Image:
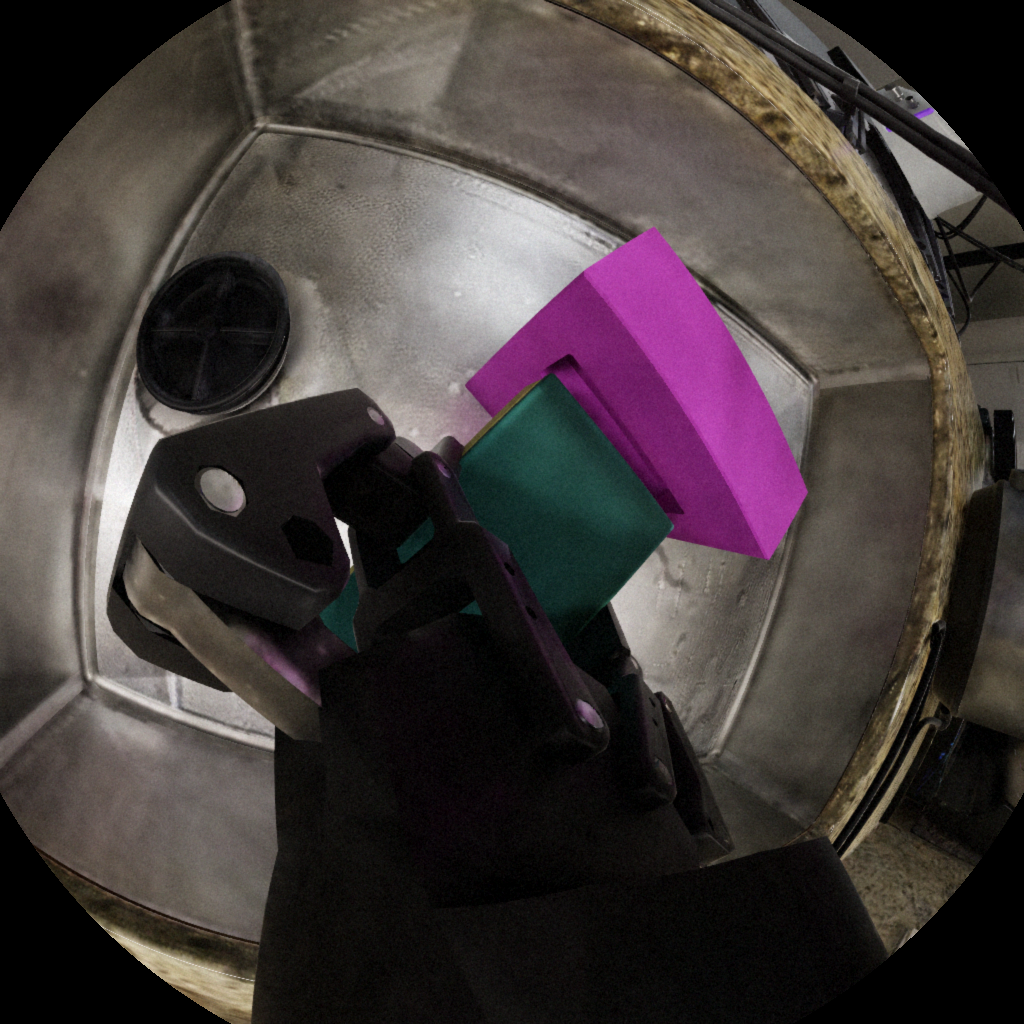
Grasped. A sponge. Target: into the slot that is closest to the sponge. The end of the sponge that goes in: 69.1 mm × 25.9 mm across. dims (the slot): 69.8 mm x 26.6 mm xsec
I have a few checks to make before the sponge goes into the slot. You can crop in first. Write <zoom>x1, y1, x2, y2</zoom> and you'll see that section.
<zoom>470, 300, 760, 590</zoom>
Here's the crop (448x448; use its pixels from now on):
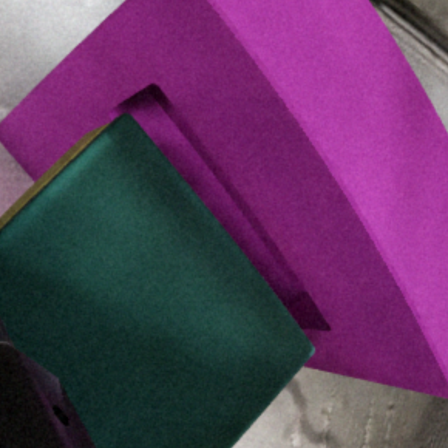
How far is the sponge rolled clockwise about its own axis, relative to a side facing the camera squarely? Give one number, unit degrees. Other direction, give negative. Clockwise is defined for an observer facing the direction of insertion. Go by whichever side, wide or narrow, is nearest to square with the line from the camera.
21
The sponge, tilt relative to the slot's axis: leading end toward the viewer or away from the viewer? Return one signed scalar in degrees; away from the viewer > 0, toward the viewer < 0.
-6
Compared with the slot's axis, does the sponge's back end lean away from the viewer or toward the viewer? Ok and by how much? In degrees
away, 6°
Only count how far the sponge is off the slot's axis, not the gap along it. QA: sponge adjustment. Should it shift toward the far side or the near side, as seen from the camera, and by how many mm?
Far side, 1.5 mm
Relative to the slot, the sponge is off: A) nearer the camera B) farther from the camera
A
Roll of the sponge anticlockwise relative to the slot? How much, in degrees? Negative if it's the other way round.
-1
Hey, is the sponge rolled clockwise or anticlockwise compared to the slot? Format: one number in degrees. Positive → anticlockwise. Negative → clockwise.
-1
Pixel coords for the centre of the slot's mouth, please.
(222, 219)
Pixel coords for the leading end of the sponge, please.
(207, 235)
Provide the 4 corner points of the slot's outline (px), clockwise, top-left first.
(104, 112), (154, 81), (335, 333), (267, 323)
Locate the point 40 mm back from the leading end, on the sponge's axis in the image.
(84, 367)
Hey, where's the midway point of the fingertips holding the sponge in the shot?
(62, 351)
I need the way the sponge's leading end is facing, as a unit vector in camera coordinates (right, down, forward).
[0.69, -0.72, 0.07]
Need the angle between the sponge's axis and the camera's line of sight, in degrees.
71°
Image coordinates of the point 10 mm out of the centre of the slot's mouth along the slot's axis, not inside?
(194, 248)
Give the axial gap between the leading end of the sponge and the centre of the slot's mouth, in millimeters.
6.3 mm
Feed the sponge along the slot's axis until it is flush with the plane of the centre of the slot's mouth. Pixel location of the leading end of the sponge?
(224, 217)
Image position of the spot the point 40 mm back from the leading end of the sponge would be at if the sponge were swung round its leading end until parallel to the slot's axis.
(83, 363)
